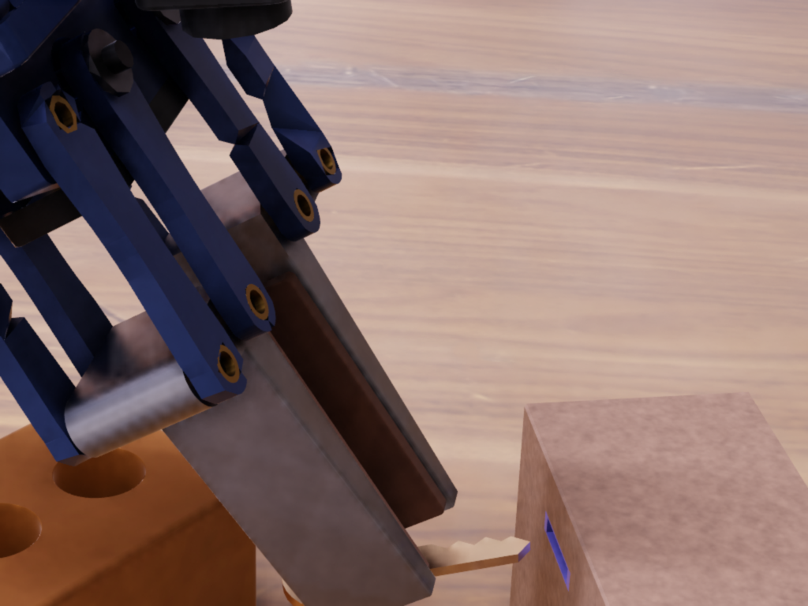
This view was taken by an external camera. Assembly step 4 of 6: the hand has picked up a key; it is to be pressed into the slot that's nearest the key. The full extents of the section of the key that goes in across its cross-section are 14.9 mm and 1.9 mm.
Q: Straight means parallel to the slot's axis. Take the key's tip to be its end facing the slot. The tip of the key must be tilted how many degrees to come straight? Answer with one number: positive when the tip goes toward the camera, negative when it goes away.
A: -3°

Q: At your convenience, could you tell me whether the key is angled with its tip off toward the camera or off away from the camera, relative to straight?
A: Toward

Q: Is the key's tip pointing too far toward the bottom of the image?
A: No

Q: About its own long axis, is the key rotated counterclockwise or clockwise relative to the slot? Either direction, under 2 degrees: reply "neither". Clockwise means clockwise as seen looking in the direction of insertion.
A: neither

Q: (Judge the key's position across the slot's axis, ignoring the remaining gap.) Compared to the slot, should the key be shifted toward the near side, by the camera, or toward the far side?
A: Toward the far side, 3.4 mm.

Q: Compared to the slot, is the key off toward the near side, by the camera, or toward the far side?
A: Toward the near side, 3.4 mm.

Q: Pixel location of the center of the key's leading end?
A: [530, 546]

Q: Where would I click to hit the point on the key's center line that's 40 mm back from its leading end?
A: [312, 579]

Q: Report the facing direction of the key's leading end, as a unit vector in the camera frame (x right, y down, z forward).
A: [0.98, -0.13, 0.12]

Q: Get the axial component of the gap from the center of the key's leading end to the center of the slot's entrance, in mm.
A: 5.6 mm

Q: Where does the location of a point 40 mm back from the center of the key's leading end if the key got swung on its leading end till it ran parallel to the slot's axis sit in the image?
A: [311, 560]

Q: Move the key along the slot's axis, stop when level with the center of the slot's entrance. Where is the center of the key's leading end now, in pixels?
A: [560, 544]
